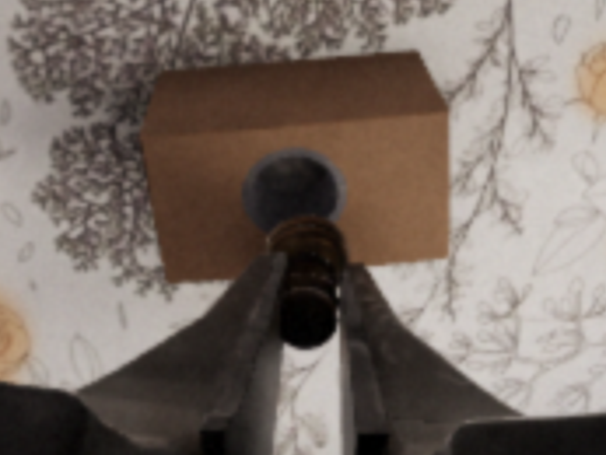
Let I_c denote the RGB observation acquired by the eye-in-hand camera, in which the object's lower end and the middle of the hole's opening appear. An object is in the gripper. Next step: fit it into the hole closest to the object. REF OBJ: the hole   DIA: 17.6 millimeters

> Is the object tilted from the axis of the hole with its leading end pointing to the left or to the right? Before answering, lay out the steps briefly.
Leading end at (307,250)
20 mm back along its center line: (305,307)
If it were straight, that would be at (314,312)
The difference has a component of 7.8 px to the left
At about 5.73 px/mm, that's 7.8 / 5.73 = 1.4 mm
Its tail end leans asin(1.4 / 20) = 4° that way, so its leading end points to the right
Final answer: right
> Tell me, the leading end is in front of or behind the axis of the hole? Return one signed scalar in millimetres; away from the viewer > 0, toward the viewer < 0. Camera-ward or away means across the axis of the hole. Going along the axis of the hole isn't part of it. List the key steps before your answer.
Leading end at (307,250), hole at (294,195)
Gap along the axis ≈ 8.6 mm
Pushed straight in, it lands at (305,227)
Its miss has a component of 33.1 px away from the viewer
Scale that way ≈ 4.18 px/mm
Offset = 33.1 / 4.18 = 7.9 mm
Final answer: 7.9
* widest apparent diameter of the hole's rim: 87 px
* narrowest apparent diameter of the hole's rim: 75 px
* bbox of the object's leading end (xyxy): [266, 214, 349, 284]
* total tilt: 5 degrees
